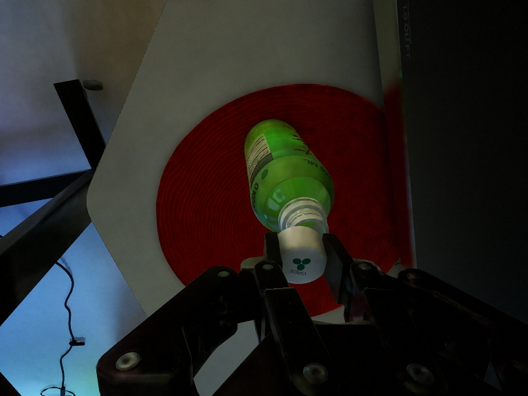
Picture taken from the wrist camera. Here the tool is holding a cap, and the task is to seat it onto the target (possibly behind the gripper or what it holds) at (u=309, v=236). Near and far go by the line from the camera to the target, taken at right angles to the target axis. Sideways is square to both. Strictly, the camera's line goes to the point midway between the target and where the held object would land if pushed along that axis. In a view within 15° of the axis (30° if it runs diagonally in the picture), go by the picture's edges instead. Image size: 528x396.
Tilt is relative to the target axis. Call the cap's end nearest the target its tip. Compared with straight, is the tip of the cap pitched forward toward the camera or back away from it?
The tip is pitched forward toward the camera.
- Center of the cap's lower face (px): [297, 245]
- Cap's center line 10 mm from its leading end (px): [299, 256]
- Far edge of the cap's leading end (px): [304, 262]
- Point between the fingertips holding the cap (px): [298, 248]
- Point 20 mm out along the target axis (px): [317, 255]
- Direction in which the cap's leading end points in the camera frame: [-0.03, -0.53, 0.85]
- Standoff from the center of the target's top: 5.5 mm
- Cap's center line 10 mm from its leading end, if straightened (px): [300, 255]
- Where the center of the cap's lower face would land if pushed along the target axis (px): [295, 239]
